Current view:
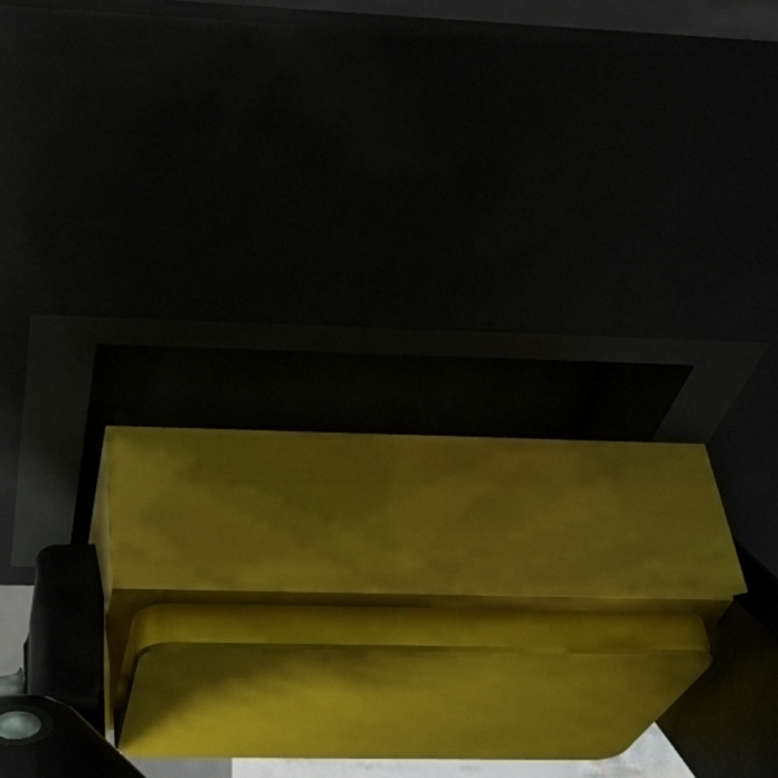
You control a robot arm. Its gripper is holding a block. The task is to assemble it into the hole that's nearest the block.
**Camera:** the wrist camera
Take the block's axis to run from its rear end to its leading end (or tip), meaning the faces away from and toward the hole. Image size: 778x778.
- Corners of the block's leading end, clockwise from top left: x=105, y=425, x=705, y=443, x=590, y=595, x=81, y=585

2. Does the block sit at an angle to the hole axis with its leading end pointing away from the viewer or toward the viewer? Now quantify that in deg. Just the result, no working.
Toward, 6 deg

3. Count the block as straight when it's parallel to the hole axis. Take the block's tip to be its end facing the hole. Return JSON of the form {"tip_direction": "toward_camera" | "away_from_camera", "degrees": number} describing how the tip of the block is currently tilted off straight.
{"tip_direction": "toward_camera", "degrees": 6}
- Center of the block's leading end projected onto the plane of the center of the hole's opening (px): x=363, y=476
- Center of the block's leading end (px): x=373, y=519
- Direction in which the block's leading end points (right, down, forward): [-0.04, -0.87, 0.49]

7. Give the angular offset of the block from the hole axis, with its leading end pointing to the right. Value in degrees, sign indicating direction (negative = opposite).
4
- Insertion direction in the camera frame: [-0.07, -0.80, 0.59]

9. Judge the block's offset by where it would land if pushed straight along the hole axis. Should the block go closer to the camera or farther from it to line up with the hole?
Closer

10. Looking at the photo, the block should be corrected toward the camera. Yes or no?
Yes

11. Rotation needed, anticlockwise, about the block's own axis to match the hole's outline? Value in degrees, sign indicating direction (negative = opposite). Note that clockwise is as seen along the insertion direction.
-1

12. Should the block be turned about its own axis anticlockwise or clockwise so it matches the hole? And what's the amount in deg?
Clockwise, 1 deg
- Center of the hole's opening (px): x=365, y=462
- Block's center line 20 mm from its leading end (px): x=396, y=676
